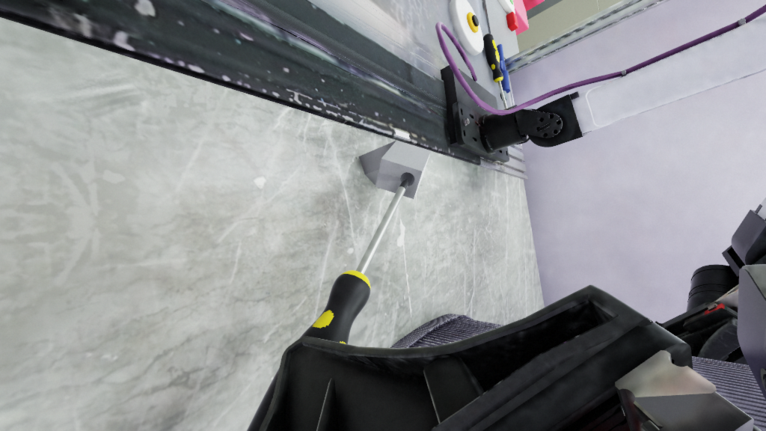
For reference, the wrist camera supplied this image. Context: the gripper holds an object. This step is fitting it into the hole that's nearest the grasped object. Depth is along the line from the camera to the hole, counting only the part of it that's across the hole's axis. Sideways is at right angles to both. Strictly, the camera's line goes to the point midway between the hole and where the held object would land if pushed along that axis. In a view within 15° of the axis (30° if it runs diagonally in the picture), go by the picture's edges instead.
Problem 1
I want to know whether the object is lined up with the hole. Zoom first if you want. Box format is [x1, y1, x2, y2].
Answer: [350, 120, 450, 220]
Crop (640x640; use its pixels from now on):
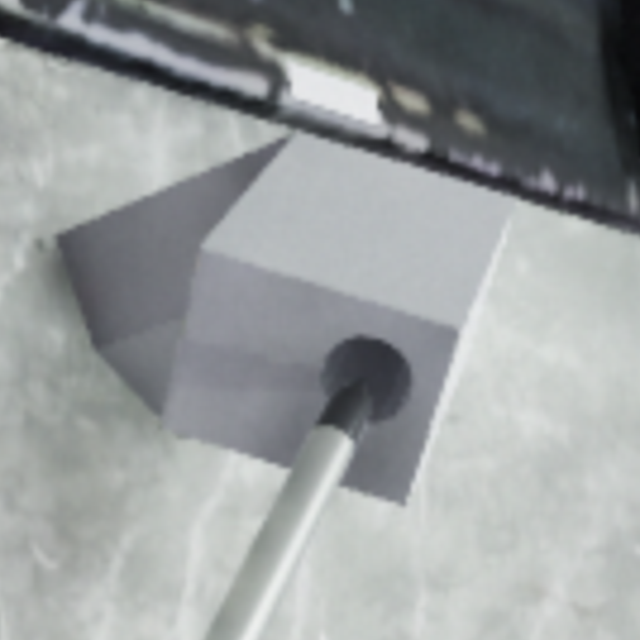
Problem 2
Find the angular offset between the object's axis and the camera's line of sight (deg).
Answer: 39°
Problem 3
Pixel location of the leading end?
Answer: [362, 380]
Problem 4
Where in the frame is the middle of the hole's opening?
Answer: [366, 379]
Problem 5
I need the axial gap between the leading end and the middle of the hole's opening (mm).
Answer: 0.8 mm
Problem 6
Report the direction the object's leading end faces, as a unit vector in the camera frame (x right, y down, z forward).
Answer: [0.33, -0.65, 0.68]
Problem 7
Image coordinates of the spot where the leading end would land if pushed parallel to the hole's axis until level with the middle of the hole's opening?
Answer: [363, 378]
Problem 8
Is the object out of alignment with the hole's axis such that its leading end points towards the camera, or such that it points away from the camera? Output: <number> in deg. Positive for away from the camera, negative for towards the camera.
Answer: -15
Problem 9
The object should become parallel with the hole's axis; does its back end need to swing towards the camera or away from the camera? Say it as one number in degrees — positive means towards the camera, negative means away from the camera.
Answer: 15
